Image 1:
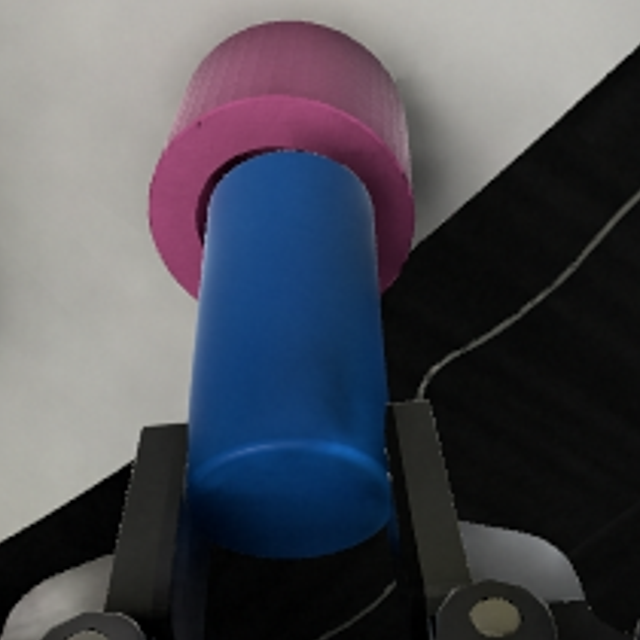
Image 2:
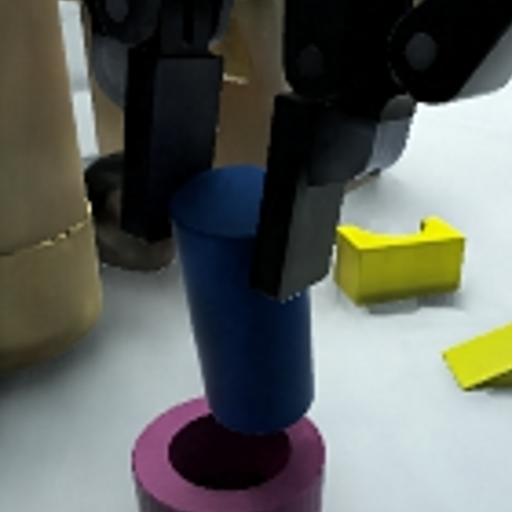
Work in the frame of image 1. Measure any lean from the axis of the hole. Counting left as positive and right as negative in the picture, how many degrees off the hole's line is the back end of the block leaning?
-4.8°

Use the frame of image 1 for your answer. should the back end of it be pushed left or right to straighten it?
left

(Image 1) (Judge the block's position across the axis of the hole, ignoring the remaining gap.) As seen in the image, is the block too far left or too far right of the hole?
Too far right

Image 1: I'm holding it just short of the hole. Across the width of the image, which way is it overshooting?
To the right.

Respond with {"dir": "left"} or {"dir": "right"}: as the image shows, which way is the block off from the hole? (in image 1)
{"dir": "right"}

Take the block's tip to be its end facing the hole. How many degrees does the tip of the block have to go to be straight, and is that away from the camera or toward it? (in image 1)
10.3°, away from the camera

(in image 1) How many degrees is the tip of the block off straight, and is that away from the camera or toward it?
10.3°, toward the camera

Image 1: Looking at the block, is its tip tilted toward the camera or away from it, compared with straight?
toward

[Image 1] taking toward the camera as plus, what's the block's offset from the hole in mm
+10.2 mm

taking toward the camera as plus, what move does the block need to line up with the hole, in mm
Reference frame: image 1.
-10.2 mm
